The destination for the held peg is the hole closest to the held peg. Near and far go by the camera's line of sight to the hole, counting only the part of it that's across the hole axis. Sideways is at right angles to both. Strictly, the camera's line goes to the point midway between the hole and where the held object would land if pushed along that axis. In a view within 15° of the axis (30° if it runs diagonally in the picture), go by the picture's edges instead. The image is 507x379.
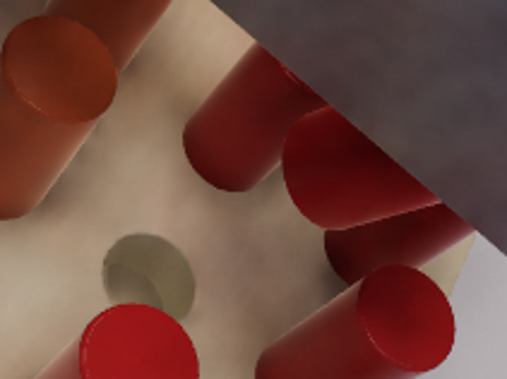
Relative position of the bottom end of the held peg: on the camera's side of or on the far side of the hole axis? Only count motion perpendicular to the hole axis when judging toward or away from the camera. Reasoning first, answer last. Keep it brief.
Leading end at [323, 172], hole at [150, 279]
Gap along the axis ≈ 34.4 mm
Pushed straight in, it lands at [206, 276]
Its miss has a component of 42.1 px away from the camera
Scale that way ≈ 5.99 px/mm
Offset = 42.1 / 5.99 = 7.0 mm
=> far side

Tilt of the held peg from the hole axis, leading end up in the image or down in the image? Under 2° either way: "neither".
up
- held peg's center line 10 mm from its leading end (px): [385, 152]
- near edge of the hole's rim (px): [118, 308]
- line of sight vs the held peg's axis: 47°
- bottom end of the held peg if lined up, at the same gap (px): [259, 172]
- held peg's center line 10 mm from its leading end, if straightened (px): [366, 134]
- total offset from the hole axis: 8.7 mm
